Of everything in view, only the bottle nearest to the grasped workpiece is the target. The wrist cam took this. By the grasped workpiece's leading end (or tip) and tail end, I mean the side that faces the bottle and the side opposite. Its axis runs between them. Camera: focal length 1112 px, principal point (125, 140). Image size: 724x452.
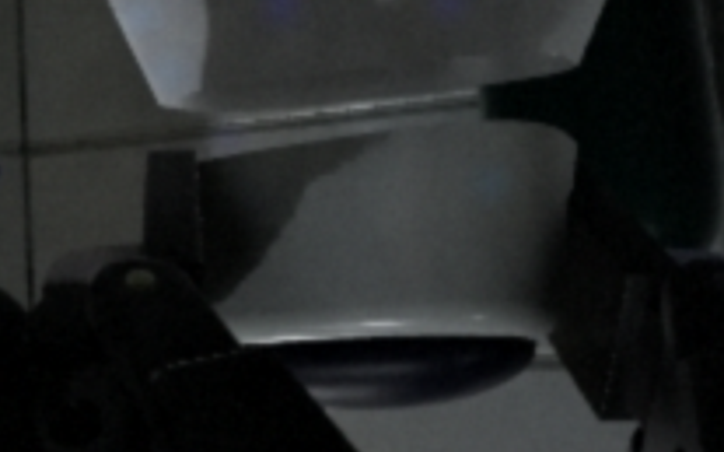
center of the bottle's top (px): (355, 86)
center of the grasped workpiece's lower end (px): (357, 165)
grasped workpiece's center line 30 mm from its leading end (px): (368, 374)
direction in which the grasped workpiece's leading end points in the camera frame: [0.01, -0.97, 0.26]
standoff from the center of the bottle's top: 11 mm
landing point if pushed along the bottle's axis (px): (352, 89)
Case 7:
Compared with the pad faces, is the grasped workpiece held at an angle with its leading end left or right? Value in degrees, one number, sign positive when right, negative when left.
0
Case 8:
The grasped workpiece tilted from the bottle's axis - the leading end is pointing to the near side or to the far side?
far side
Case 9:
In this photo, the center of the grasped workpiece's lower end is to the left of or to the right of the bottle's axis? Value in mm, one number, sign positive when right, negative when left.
0
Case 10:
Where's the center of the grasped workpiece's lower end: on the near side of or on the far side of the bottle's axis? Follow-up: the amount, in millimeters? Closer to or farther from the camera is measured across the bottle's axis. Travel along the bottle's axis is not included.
Unclear from this view: probably between 2 mm to the near side and 15 mm to the far side. I'd look again from closer, or from another side.
